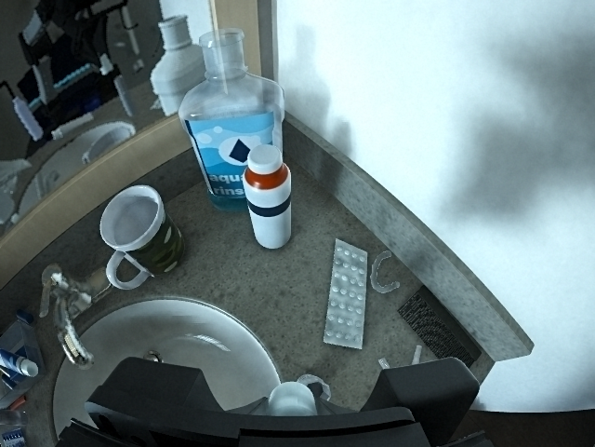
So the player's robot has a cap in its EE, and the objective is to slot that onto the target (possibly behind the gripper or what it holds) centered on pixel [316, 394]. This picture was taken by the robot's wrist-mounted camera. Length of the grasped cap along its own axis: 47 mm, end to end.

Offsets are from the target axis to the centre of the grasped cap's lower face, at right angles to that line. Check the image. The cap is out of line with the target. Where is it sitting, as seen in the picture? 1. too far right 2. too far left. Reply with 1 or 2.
2
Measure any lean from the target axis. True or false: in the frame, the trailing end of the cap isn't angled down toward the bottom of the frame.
False
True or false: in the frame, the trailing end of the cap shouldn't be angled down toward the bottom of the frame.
True
